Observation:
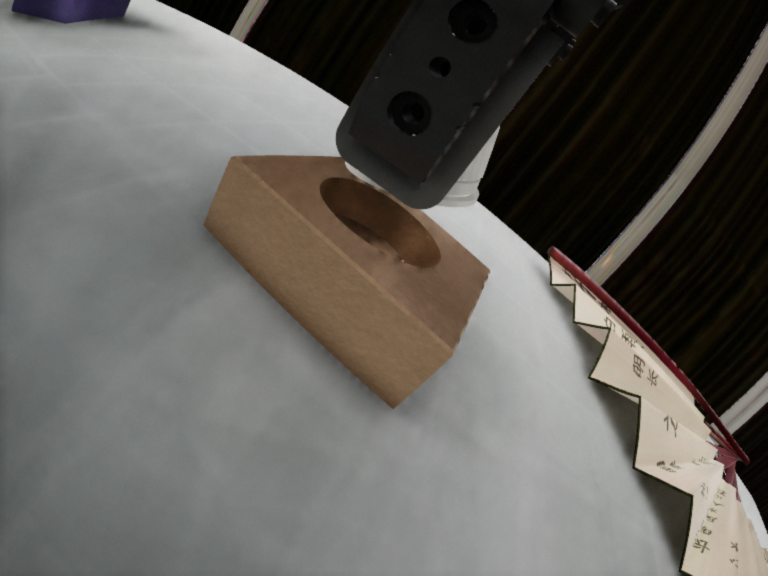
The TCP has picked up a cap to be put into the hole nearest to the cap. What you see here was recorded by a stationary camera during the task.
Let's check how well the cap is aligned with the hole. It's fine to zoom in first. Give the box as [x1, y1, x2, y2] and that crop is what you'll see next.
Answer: [270, 60, 530, 320]
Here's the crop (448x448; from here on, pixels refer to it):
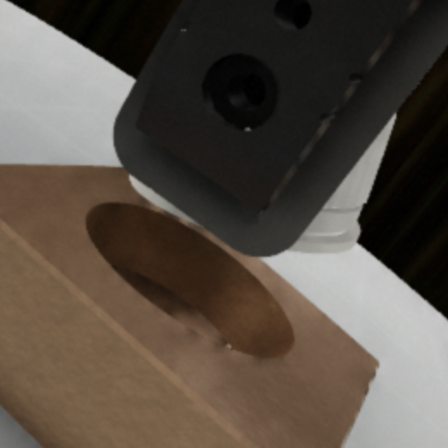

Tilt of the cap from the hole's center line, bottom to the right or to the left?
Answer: Right

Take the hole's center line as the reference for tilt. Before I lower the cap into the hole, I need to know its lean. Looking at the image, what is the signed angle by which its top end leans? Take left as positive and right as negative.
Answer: 18°

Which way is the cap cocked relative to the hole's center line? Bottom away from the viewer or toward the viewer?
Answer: Away

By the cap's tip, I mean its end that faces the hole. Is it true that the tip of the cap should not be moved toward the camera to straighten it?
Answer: No

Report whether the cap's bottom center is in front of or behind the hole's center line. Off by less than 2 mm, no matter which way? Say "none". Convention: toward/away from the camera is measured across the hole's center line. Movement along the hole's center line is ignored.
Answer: none

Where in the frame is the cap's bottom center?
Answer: (244, 200)

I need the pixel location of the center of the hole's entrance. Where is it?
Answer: (194, 271)

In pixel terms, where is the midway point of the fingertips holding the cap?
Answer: (269, 133)

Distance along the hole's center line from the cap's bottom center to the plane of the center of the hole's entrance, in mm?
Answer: 12 mm

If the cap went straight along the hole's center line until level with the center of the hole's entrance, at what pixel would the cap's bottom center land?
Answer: (194, 269)
